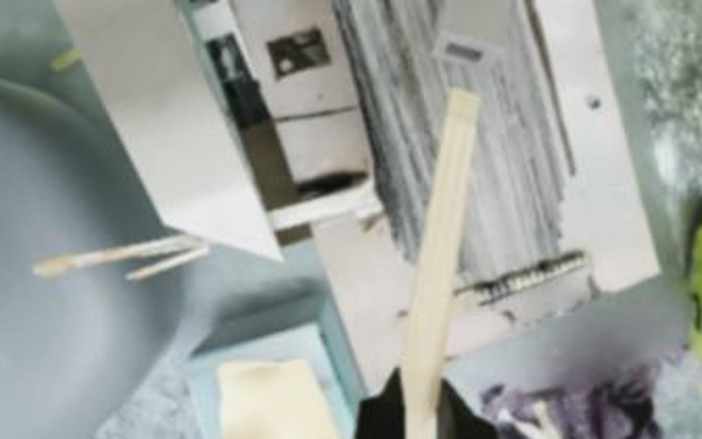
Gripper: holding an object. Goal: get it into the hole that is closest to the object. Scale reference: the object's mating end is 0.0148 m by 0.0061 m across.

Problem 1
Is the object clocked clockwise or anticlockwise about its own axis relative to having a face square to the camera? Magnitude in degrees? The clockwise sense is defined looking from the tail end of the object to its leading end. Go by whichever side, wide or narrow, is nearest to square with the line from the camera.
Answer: Unclear from this view: probably between 20 degrees clockwise and 9 degrees anticlockwise. I'd look again from closer, or from another side.
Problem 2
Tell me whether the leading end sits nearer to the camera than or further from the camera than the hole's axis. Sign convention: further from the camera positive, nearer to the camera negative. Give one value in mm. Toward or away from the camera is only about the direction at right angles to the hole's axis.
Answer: -5.4
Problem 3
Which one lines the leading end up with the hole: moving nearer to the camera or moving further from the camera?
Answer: Further
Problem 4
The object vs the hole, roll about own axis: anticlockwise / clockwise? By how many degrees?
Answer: Hard to tell from this view: probably between 19 degrees clockwise and 11 degrees anticlockwise. I'd look again from closer, or from another side.
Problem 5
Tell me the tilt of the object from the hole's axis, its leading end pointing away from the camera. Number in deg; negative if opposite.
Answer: 12
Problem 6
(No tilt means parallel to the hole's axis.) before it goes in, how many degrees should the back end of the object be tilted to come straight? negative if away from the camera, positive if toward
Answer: -12°
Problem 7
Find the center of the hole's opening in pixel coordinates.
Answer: (463, 52)
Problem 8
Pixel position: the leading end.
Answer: (463, 94)
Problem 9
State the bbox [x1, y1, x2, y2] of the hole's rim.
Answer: [443, 42, 483, 62]
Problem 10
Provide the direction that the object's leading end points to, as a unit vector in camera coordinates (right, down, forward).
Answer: [0.13, -0.85, 0.51]
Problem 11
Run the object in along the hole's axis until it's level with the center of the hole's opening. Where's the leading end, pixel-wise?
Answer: (471, 47)
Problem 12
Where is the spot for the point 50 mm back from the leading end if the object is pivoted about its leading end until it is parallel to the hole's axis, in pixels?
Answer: (447, 192)
